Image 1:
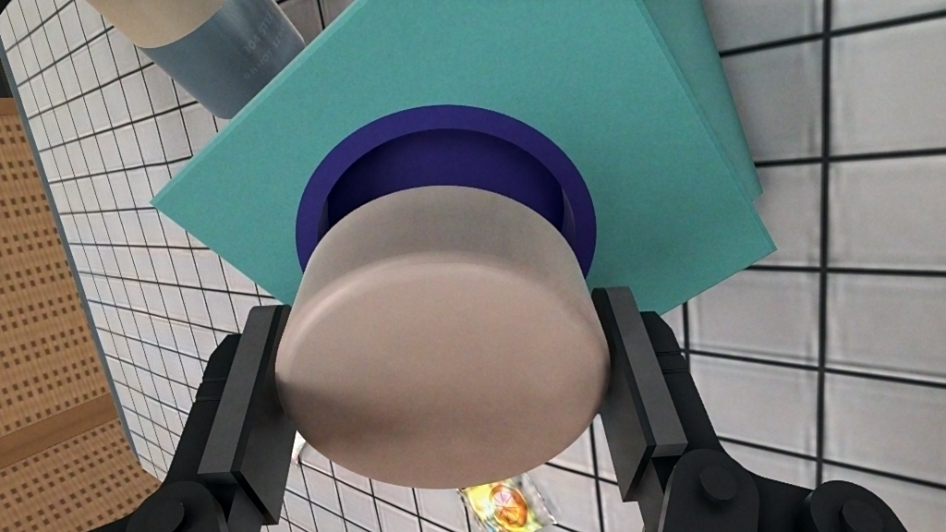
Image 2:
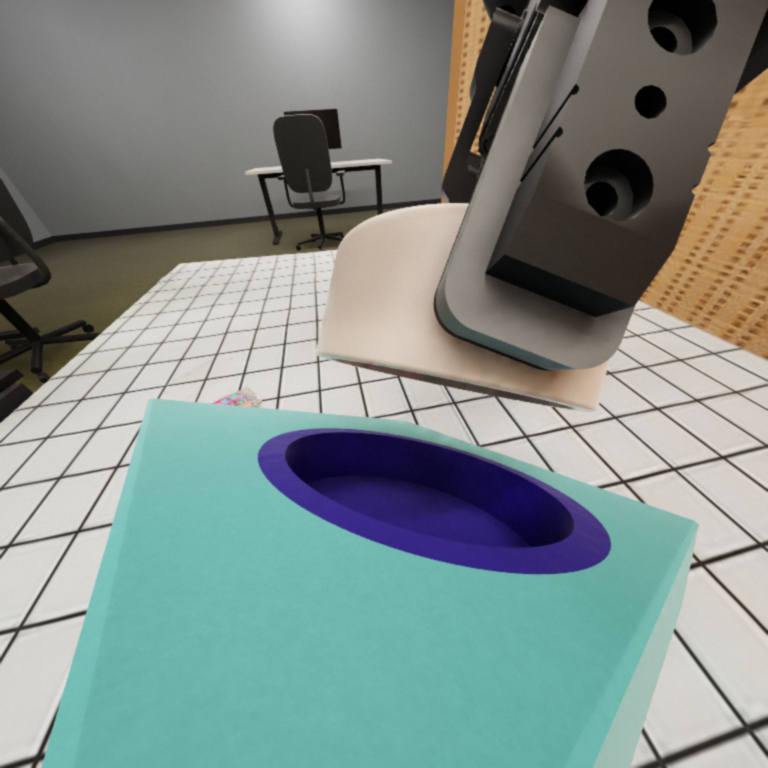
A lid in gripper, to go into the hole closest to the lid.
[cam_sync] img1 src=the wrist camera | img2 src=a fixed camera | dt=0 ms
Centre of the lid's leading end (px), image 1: [444, 309]
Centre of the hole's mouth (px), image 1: [448, 252]
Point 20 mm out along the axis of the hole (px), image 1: [450, 299]
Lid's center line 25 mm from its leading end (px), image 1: [445, 393]
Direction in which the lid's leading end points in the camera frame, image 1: [-0.05, -0.58, 0.81]
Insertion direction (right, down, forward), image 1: [-0.06, -0.57, 0.82]
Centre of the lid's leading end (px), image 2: [441, 383]
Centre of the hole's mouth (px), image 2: [420, 466]
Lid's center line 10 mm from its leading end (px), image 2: [450, 344]
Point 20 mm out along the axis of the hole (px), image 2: [435, 391]
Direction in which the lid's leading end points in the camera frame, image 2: [-0.21, 0.98, 0.02]
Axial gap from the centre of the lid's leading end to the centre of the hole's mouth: 22.4 mm
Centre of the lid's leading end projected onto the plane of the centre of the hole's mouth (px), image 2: [424, 469]
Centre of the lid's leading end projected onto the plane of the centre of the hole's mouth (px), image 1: [443, 255]

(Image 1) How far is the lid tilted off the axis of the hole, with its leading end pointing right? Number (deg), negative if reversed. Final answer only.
0

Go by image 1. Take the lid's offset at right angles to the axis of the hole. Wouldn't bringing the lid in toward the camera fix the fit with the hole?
Yes

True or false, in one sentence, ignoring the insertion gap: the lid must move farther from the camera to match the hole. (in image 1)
False, it must not move farther from the camera.

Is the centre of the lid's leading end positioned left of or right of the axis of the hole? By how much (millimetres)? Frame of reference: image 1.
Left, 1.3 mm

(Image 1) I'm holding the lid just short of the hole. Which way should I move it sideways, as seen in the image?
Right.

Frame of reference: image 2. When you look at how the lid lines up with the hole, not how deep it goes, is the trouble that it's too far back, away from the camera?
No

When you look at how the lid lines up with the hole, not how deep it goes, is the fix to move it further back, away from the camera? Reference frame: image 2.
Yes
